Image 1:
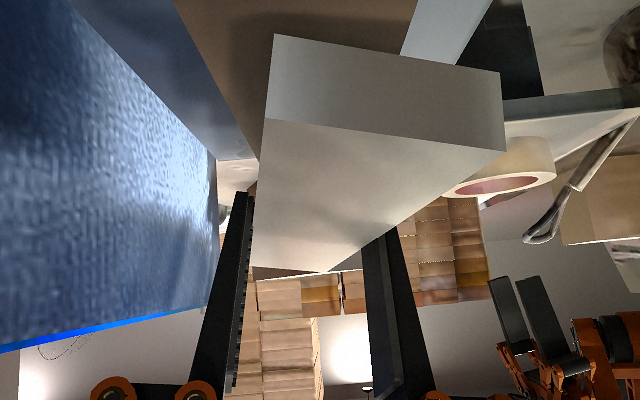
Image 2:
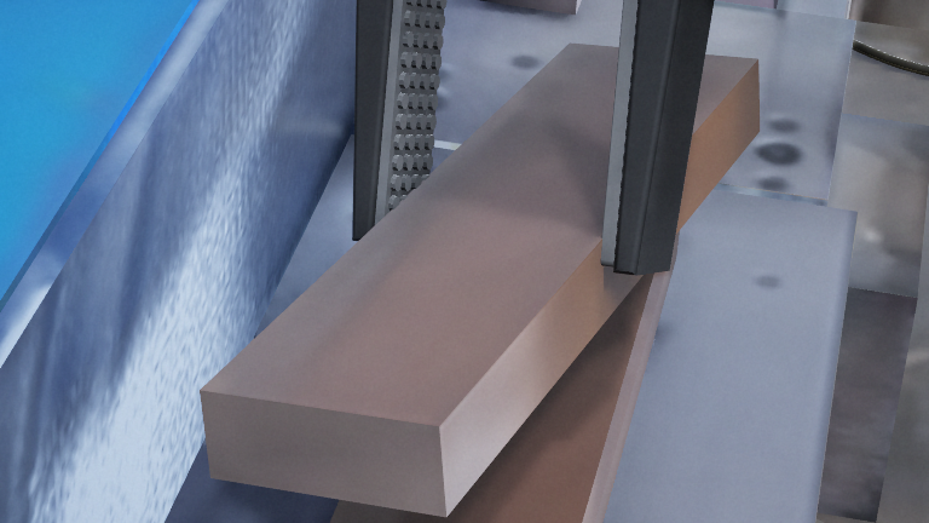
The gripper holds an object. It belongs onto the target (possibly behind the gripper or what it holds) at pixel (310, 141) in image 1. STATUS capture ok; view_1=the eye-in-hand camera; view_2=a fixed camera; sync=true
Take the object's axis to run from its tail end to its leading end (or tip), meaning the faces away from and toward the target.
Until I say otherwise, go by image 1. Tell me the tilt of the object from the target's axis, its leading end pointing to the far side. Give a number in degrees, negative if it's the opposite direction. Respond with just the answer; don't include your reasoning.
7
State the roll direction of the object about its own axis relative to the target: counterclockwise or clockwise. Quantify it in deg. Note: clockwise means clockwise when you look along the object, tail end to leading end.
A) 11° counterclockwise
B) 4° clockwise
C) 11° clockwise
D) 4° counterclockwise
C
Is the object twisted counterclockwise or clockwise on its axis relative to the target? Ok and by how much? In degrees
clockwise, 11°
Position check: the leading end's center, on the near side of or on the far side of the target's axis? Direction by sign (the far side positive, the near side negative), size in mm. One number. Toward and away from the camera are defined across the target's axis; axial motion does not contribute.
12
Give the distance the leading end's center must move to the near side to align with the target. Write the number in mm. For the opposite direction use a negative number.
12
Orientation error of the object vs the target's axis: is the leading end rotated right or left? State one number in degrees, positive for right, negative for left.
9
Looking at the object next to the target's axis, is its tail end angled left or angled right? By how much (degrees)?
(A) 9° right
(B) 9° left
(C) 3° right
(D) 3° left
B
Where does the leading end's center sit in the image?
[314, 194]
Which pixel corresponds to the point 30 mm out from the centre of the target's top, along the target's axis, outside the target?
[318, 221]
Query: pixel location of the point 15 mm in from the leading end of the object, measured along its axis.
[312, 231]
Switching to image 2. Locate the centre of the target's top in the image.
[527, 321]
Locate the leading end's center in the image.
[520, 282]
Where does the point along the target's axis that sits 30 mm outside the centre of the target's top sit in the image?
[537, 199]
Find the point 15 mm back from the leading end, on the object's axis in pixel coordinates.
[515, 213]
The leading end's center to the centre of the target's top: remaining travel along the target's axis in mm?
18 mm
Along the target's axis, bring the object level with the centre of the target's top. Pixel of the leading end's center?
[514, 354]
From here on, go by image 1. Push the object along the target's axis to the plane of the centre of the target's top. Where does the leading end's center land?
[310, 151]
